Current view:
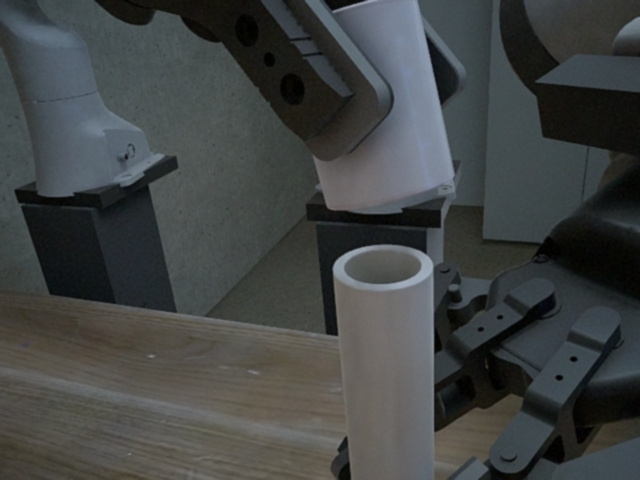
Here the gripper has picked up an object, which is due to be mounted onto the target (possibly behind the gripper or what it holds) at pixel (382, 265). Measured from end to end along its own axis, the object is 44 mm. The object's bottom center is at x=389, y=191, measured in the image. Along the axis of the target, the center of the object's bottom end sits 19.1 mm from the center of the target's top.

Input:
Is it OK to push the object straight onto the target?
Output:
Not yet. Swing the object's upper end 11° right and 11° closer to the camera, pivoting on its bottom. Shift the object 0.26 cm left and 0.47 cm closer to the camera. Then guide it straight on.
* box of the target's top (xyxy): [332, 243, 433, 290]
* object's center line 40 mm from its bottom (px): x=352, y=35
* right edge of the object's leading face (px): x=454, y=175
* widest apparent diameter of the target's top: 101 px
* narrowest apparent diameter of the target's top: 46 px
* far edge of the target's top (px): x=382, y=243
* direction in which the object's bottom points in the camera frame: [0.26, 0.94, 0.20]
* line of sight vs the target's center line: 63°
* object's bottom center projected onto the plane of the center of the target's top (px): x=391, y=257
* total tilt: 16°
